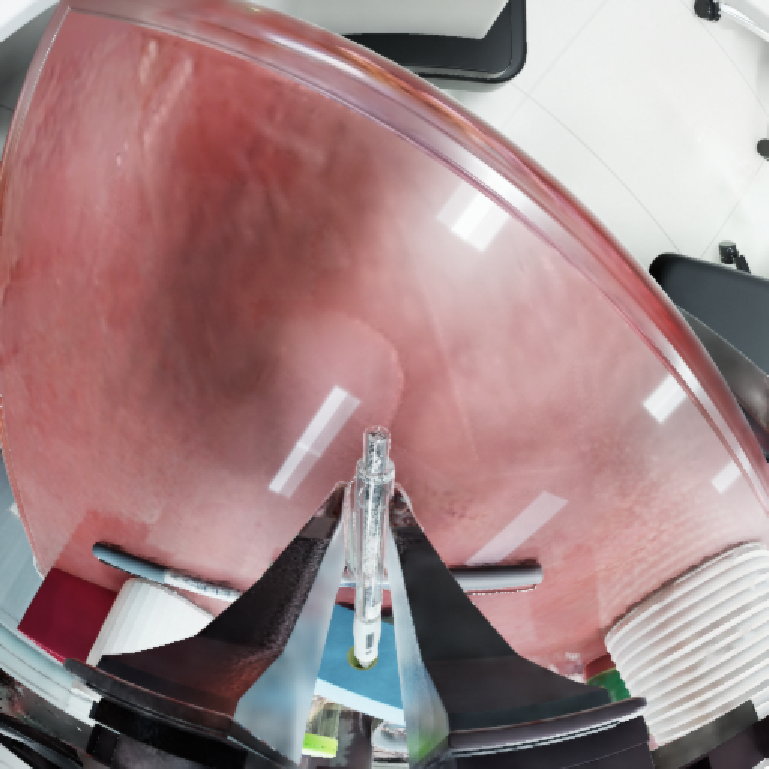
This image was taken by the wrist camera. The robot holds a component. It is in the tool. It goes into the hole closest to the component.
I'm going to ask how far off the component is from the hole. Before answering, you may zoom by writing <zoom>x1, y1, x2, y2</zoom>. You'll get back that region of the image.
<zoom>300, 580, 460, 740</zoom>
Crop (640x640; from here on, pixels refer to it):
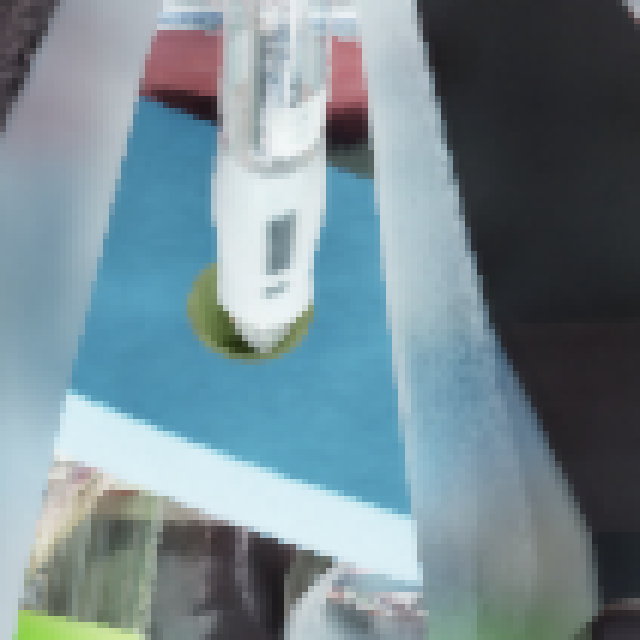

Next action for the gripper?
Tilt the component's tail end 4 degrees closer to the camera, pivoting on its leading end. Shift the component 1.8 mm left and 7.0 mm farther from the camera. Then guide it straight in.
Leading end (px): (262, 340)
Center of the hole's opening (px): (250, 307)
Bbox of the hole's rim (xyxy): [196, 261, 304, 354]
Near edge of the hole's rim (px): (246, 354)
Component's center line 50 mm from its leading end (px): (269, 168)
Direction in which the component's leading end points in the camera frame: [-0.05, 0.90, 0.44]
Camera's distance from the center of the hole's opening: 21.6 cm

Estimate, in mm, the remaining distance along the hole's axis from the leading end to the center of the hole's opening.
Can't tell exactly at this size: roughly 0 to 20 mm. A closer look would settle it.
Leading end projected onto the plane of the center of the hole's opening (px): (260, 355)
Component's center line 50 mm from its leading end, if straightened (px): (275, 200)
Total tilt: 4 degrees
